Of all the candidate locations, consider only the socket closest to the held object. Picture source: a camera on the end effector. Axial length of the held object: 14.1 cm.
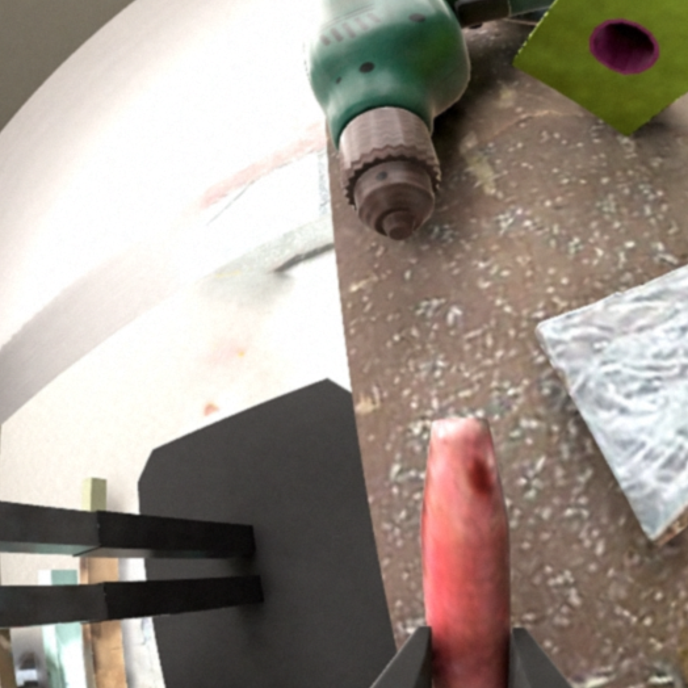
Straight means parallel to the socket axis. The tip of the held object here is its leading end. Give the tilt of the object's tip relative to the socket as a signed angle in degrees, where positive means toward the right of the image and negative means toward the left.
-24°

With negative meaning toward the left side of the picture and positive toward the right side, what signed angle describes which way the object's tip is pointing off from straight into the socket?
-24°

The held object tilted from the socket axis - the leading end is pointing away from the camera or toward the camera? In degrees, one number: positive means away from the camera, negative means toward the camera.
-2

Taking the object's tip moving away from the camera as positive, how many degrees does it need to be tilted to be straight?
2°
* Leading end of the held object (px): (459, 421)
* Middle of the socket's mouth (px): (623, 47)
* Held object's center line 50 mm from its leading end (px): (466, 639)
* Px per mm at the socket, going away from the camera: 2.1

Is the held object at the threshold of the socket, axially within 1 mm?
No
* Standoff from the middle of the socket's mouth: 145 mm
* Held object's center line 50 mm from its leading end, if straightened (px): (377, 626)
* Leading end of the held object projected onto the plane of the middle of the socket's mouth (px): (622, 47)
